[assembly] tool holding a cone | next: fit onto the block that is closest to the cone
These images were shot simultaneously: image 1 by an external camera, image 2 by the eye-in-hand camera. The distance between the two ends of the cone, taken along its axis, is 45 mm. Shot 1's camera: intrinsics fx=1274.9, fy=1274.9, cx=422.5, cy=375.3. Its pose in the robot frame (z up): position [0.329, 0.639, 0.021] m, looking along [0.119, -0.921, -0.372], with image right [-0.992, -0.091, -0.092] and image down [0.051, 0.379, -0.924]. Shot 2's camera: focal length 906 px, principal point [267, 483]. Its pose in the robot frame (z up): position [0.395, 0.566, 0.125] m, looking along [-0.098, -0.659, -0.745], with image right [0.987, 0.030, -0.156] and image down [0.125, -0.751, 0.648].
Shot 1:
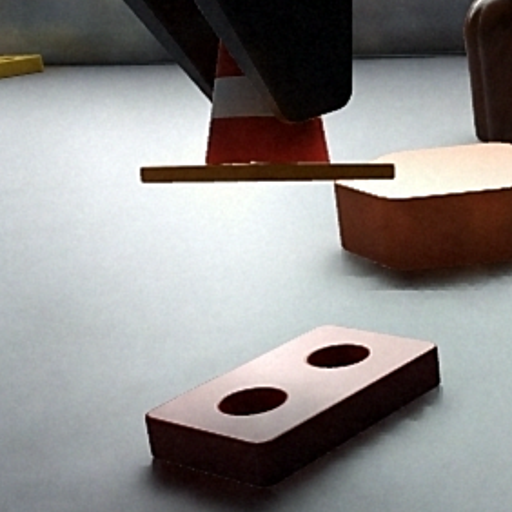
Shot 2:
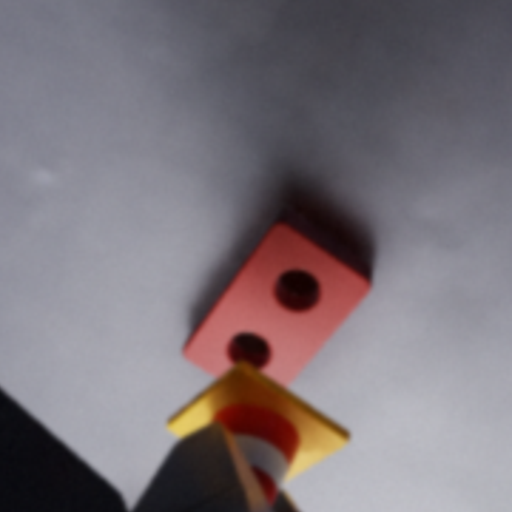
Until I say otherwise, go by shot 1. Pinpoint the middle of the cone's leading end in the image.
[268, 181]
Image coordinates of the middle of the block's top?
[296, 377]
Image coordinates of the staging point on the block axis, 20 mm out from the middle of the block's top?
[278, 254]
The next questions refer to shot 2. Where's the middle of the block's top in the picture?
[272, 322]
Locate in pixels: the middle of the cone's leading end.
[257, 425]
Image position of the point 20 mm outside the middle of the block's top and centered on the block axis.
[258, 371]
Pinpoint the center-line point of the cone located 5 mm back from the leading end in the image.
[252, 444]
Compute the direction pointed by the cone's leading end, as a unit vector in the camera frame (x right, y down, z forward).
[0.21, -0.80, 0.57]
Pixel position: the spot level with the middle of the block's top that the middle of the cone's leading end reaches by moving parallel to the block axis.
[278, 348]
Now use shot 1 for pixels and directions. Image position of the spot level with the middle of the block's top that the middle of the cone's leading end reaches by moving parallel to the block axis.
[293, 361]
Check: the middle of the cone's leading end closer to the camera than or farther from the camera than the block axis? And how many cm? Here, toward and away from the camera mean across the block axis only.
farther, 0.7 cm
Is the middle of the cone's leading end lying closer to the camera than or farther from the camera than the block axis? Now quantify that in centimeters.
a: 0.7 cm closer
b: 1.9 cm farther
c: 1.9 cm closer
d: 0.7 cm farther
d
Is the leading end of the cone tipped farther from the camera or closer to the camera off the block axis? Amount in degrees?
closer, 12.3 degrees
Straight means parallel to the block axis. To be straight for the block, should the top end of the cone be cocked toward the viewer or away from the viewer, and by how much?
Toward the viewer, 12.3°
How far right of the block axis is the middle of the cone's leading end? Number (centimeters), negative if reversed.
0.0
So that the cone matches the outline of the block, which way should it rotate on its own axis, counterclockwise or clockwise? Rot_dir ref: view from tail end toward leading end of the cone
counterclockwise
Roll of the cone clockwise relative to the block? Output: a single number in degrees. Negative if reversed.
6.9
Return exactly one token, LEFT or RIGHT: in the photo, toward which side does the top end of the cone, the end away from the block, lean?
RIGHT
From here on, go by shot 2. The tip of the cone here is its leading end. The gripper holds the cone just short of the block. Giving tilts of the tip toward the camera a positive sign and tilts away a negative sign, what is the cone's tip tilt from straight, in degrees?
+13.8°
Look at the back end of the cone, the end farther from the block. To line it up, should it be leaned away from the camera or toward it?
Toward it
